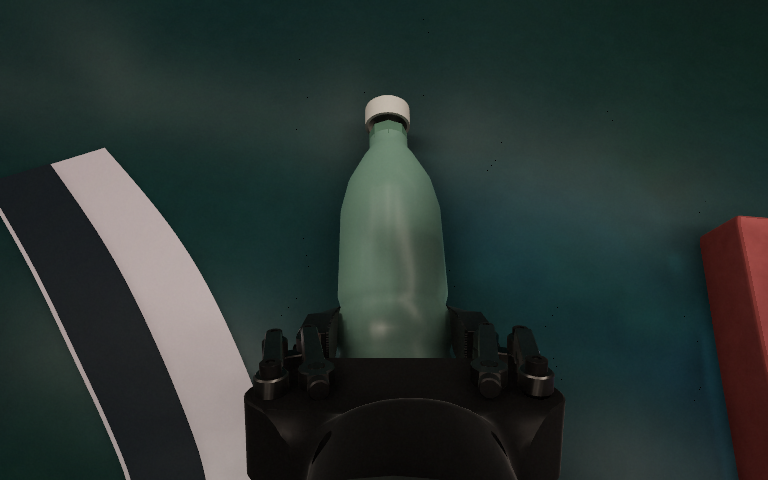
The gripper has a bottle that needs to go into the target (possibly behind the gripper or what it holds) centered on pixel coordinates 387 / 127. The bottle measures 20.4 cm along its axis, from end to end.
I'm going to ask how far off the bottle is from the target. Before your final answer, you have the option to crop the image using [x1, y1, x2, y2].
[330, 80, 500, 250]
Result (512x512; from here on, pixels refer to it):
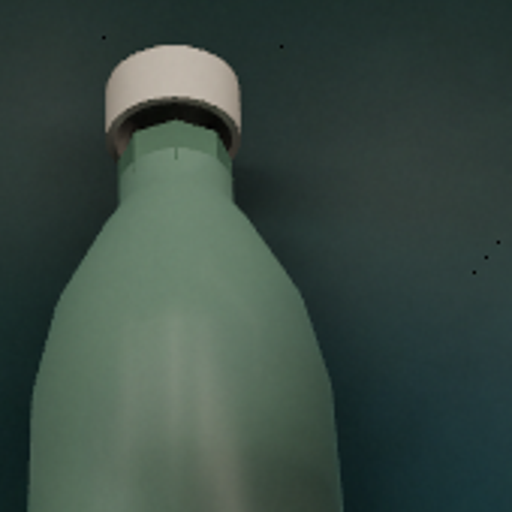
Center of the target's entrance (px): [173, 141]
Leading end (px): [174, 159]
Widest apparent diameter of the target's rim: 117 px
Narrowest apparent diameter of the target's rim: 74 px
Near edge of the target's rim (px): [173, 102]
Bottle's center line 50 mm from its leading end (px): [180, 346]
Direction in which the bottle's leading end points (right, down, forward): [-0.02, -0.89, 0.46]
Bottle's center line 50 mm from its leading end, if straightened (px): [177, 356]
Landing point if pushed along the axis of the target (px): [174, 142]
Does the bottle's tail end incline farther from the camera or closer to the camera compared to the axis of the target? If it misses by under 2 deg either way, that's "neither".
Closer
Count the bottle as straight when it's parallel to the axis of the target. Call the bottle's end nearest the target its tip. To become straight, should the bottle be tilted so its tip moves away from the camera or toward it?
It should be tilted so its tip moves toward the camera.
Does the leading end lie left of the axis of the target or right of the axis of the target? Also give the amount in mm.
Right, 0.3 mm
